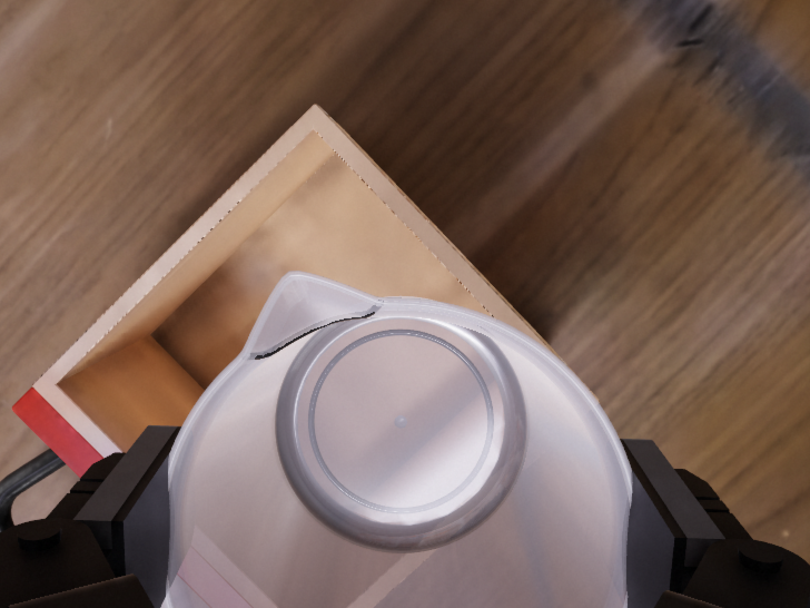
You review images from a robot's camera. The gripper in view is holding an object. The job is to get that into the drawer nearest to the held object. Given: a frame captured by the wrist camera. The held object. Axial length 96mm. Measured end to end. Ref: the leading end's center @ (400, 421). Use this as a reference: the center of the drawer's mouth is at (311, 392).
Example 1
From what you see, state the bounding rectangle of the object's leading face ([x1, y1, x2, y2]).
[288, 309, 513, 532]
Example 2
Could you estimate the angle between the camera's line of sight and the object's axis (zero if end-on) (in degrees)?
11.1
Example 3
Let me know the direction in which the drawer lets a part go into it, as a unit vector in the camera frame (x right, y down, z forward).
[0.03, -0.10, 0.99]
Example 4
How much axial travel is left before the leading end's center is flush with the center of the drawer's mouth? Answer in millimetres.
Can't tell exactly when looking along the axis: about 0 to 16 mm. A side view would help.
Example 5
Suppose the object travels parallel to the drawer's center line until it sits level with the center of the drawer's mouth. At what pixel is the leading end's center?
(401, 412)
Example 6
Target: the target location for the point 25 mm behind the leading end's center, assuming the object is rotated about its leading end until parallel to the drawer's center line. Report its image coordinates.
(399, 448)
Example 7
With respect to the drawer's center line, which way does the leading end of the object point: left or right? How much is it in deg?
0.5 degrees left
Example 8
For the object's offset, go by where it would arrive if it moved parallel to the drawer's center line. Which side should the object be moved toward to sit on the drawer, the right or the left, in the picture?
left
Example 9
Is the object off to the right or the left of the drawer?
It's off to the right.
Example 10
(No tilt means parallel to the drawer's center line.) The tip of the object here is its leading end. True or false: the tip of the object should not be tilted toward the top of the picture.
False
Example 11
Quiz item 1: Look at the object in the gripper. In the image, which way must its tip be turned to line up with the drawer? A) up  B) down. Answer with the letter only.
A
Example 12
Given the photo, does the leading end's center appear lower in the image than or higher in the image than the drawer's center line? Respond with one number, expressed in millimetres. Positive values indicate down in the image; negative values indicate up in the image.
5.4
